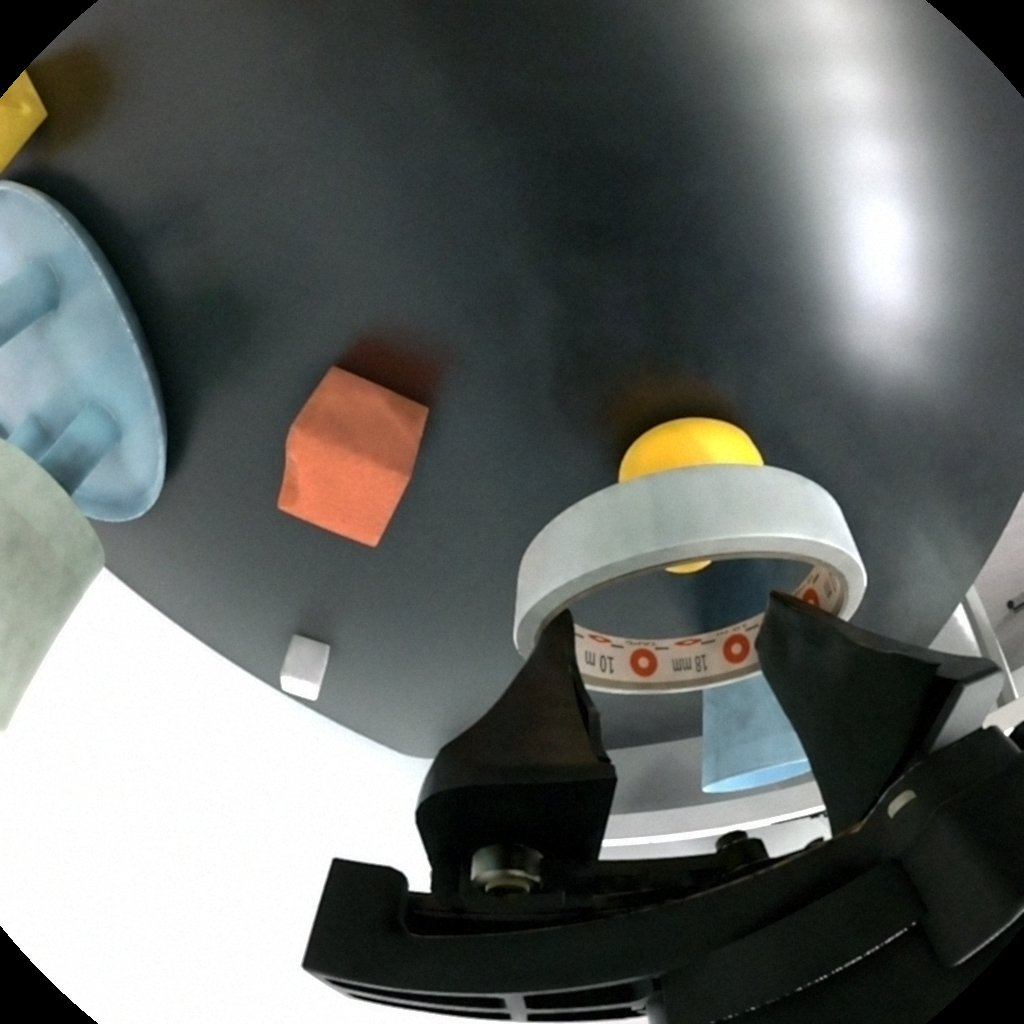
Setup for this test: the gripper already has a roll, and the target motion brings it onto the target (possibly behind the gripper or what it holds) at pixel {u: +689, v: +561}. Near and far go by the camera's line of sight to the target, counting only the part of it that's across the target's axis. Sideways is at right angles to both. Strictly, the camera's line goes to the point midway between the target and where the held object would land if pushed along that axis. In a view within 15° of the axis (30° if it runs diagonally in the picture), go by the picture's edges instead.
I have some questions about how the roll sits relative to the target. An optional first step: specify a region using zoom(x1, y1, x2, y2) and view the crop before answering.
zoom(460, 330, 990, 860)
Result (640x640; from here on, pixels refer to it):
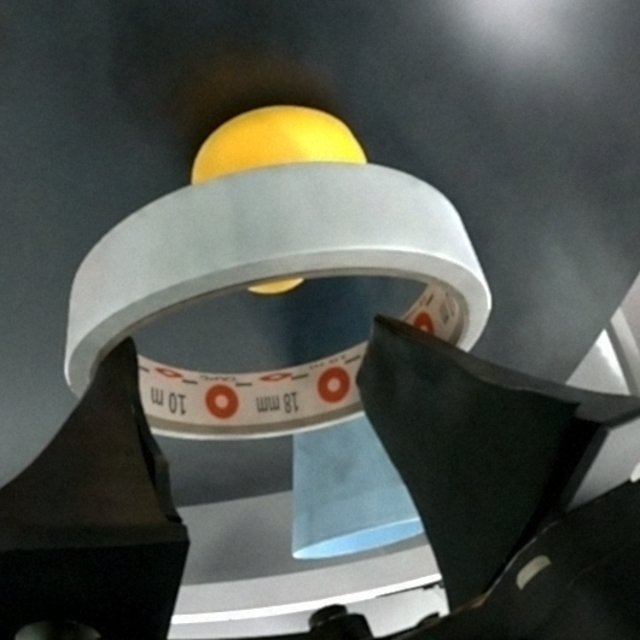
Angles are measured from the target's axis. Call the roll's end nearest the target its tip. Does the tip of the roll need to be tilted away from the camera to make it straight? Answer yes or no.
yes
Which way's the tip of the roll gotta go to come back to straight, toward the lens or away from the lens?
Away
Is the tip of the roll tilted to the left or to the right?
The tip is tilted to the right.
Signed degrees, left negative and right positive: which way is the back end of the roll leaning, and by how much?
-3°
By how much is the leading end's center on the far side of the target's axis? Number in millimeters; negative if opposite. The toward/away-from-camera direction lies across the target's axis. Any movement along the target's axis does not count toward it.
-2.5
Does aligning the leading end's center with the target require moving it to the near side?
No
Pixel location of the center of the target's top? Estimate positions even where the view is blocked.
[276, 279]
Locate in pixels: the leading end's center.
[272, 302]
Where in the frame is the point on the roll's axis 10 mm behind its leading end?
[278, 343]
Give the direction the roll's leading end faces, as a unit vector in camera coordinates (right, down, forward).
[0.07, -0.77, 0.63]
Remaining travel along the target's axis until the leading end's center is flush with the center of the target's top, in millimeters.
7.7 mm
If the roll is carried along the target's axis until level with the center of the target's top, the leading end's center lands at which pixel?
[266, 275]
